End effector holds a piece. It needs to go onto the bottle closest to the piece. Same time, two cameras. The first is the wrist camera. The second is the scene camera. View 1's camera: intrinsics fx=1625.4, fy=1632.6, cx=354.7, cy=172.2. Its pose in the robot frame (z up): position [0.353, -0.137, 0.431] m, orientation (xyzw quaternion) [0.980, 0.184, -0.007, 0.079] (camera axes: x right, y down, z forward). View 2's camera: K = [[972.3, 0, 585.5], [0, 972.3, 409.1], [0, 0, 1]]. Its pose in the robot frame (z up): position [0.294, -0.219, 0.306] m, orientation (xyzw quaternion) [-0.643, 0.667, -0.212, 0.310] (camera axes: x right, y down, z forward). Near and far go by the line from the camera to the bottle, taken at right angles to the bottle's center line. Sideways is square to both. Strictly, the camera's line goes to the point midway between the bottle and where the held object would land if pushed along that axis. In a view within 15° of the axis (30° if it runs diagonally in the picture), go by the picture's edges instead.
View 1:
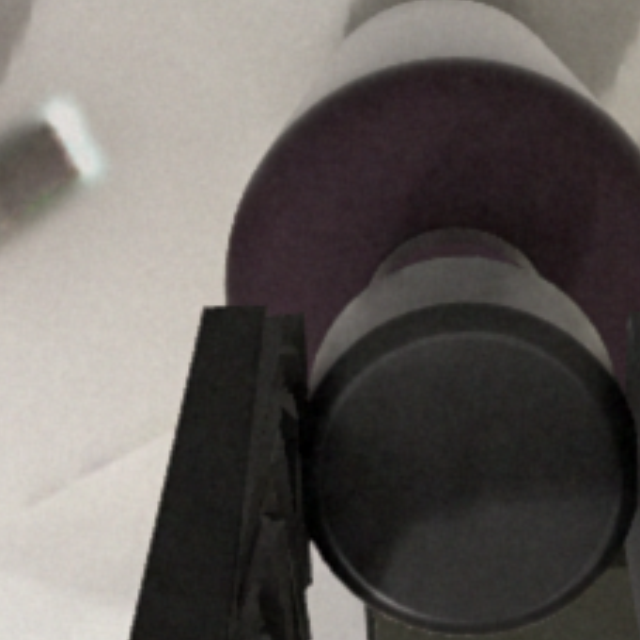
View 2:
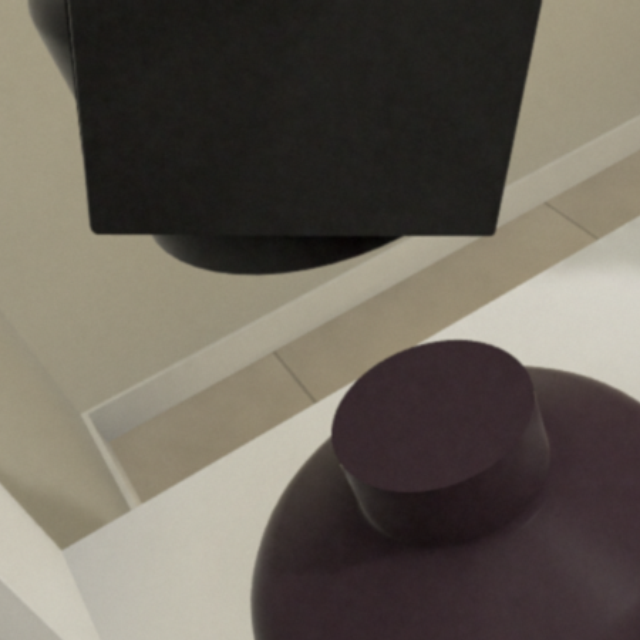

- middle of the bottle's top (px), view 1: (457, 340)
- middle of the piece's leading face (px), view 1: (461, 406)
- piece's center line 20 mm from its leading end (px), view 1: (466, 468)
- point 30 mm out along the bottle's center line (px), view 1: (462, 407)
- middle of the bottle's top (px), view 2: (432, 410)
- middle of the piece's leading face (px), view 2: (320, 168)
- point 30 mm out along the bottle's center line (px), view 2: (358, 212)
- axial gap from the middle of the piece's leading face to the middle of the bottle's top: 36.2 mm
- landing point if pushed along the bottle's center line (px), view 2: (418, 417)
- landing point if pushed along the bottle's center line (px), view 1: (455, 325)
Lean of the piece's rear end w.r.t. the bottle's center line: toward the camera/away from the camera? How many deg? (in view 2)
0°
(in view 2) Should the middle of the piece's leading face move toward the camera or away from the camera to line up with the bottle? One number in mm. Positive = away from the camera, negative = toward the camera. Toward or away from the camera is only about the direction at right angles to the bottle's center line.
0.2
